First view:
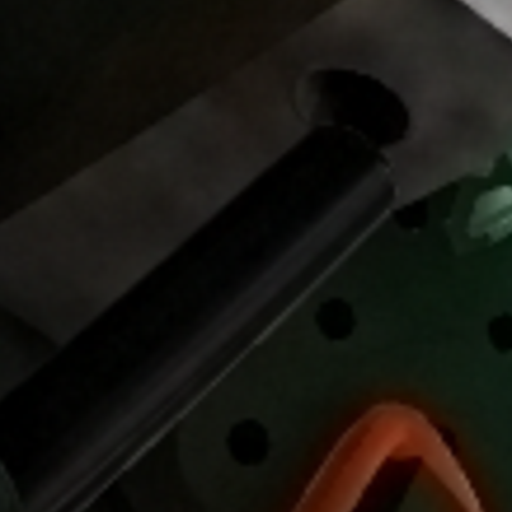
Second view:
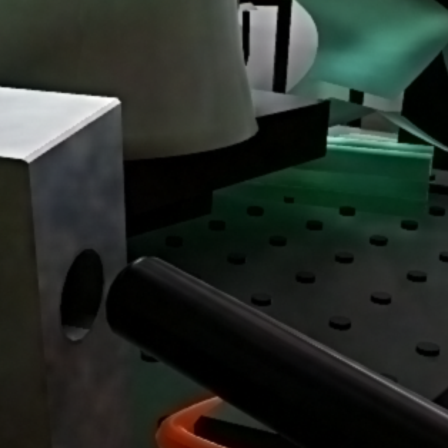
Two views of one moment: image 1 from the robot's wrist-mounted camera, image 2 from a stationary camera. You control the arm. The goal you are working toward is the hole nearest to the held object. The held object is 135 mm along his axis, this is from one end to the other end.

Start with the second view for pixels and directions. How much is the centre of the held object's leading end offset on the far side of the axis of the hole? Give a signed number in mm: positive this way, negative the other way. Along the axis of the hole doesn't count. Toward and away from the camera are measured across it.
2
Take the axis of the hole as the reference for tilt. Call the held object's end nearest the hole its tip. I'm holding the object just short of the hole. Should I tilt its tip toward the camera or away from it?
Toward the camera.
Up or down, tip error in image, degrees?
Up 16°
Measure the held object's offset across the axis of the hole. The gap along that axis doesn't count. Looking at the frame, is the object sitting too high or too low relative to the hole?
Too high
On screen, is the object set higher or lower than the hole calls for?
higher
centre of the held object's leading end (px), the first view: (358, 162)
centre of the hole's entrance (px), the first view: (351, 109)
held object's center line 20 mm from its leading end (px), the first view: (227, 285)
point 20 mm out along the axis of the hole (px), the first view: (293, 272)
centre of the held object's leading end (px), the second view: (128, 291)
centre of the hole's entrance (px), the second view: (82, 294)
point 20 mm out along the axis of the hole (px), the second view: (238, 322)
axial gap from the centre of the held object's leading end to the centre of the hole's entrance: 5 mm
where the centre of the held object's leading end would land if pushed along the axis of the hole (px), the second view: (91, 285)
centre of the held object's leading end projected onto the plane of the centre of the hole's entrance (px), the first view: (371, 123)
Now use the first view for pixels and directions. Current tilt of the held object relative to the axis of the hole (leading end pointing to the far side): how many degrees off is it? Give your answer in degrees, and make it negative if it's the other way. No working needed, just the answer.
4
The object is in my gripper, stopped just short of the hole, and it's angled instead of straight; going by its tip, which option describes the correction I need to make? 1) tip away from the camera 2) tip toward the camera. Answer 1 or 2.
2
